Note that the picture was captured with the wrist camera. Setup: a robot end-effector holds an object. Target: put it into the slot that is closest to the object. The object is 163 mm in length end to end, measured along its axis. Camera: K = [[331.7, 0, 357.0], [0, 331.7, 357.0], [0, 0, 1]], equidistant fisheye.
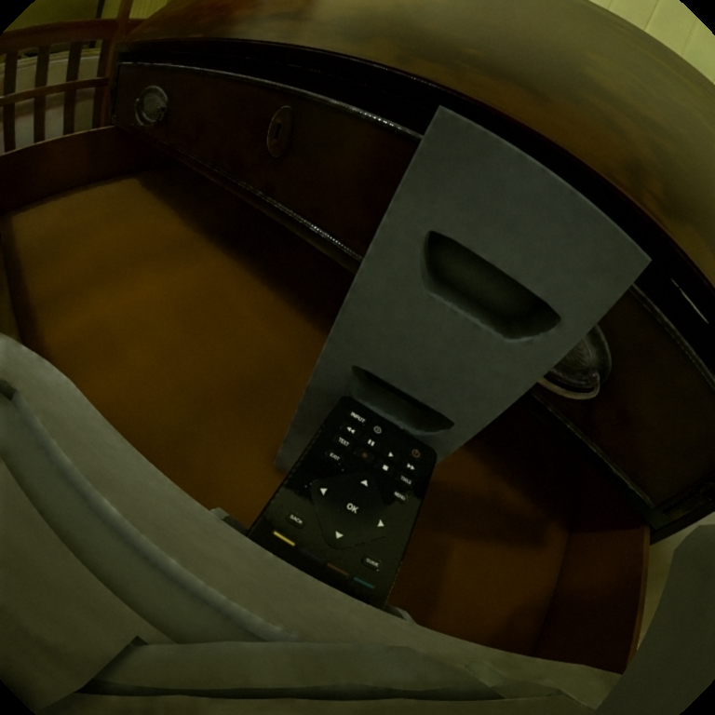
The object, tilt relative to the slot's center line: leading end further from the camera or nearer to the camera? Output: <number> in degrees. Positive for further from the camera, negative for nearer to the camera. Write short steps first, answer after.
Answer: Leading end at (384, 432)
50 mm back along its center line: (343, 514)
If it were straight, that would be at (347, 519)
The difference has a component of 3.2 px nearer to the camera
At about 0.85 px/mm, that's 3.2 / 0.85 = 3.8 mm
Its tail end leans asin(3.8 / 50) = 4° that way, so its leading end points further from the camera
Answer: 4
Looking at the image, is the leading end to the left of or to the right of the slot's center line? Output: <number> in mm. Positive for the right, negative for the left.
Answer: -0.8
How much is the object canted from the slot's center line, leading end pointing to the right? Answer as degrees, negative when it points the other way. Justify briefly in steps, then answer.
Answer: Leading end at (384, 432)
50 mm back along its center line: (343, 514)
If it were straight, that would be at (347, 519)
The difference has a component of 5.6 px to the left
At about 2.45 px/mm, that's 5.6 / 2.45 = 2.3 mm
Its tail end leans asin(2.3 / 50) = 3° that way, so its leading end points to the right
Answer: 3
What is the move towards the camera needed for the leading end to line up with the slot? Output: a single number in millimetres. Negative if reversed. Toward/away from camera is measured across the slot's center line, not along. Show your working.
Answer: Leading end at (384, 432), slot at (396, 406)
Gap along the axis ≈ 6.7 mm
Pushed straight in, it lands at (388, 422)
Its miss has a component of 17.7 px further from the camera
Scale that way ≈ 1.31 px/mm
Offset = 17.7 / 1.31 = 13.5 mm
Answer: 13.5
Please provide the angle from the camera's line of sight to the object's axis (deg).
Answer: 49
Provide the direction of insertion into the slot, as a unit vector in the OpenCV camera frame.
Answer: [0.35, -0.59, 0.73]
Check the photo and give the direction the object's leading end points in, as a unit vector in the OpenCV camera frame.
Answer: [0.38, -0.52, 0.77]
